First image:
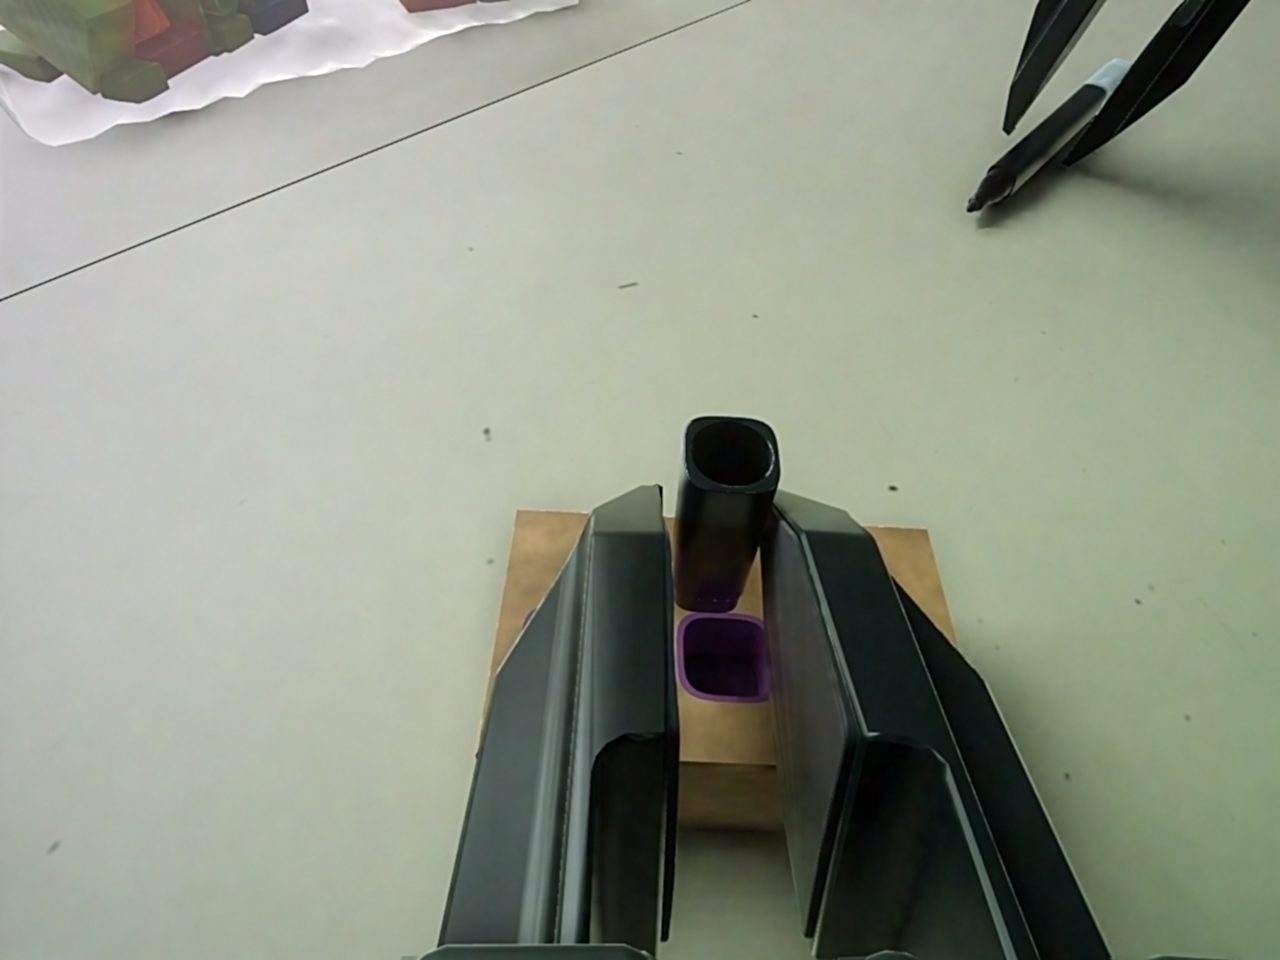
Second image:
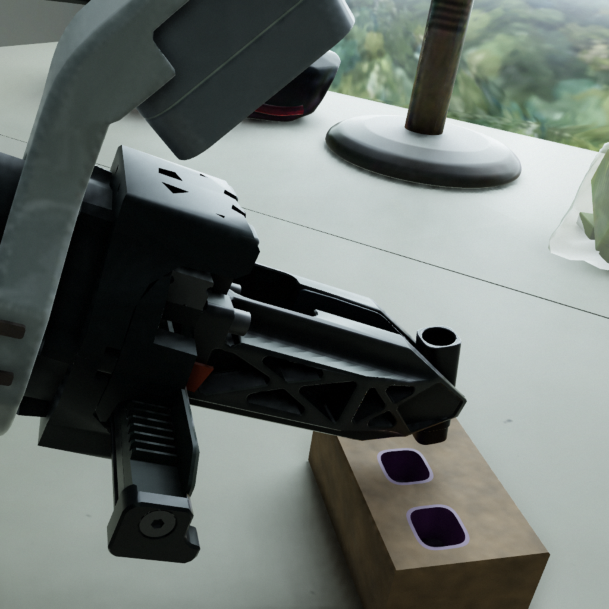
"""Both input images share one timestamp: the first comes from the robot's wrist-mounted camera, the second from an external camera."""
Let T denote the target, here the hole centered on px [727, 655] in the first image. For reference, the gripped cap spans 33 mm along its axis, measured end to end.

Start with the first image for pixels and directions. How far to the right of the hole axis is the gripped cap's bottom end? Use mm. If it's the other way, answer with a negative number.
-5.4

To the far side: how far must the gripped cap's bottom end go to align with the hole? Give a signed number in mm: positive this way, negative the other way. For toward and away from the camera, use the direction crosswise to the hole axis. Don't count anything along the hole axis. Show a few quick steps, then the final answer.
The first image: bottom at (704,584), hole at (727,655)
The second image: bottom at (428,434), hole at (404,465)
Let g be the gap along the axis, d the offset away from the first image's camera, and s the offset to the right in the first image
s ≈ -5.4 mm
In the first image it looks 8.9 mm out along the axis: 0.5 g + 0.87 d + 0.04 s = 8.9
In the second image it looks 10.4 mm out along the axis: 0.78 g + 0.19 d - 0.59 s = 10.4
Solving: g = 7.8 mm, d = 6.0 mm
Answer: -6.0

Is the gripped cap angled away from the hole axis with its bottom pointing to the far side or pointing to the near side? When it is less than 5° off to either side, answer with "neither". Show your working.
Bottom at (704,584)
30 mm back along its center line: (728,467)
If it were straight, that would be at (730,442)
The difference has a component of 23.1 px to the near side
At about 6.25 px/mm, that's 23.1 / 6.25 = 3.7 mm
Its top leans asin(3.7 / 30) = 7° that way, so its bottom points to the far side
Answer: Far side
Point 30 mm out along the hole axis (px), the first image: (758,532)
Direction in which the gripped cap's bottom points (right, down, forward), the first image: [-0.03, 0.56, 0.83]
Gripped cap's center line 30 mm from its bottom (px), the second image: (438,346)
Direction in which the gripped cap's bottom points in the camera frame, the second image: [0.00, 0.87, 0.49]
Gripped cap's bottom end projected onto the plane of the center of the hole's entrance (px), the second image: (422,455)
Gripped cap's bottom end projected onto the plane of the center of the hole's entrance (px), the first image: (699,612)

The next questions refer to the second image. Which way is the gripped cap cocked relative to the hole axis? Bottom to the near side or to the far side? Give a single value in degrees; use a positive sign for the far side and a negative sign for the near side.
3

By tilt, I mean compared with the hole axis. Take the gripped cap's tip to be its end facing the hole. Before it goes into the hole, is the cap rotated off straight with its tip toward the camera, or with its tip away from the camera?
It's rotated with its tip away from the camera.

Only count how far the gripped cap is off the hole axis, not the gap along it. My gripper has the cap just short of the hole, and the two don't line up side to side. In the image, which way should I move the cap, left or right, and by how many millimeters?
Left, 4.0 mm

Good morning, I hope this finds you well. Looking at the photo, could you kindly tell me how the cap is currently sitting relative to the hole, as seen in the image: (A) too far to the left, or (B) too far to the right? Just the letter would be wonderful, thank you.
B
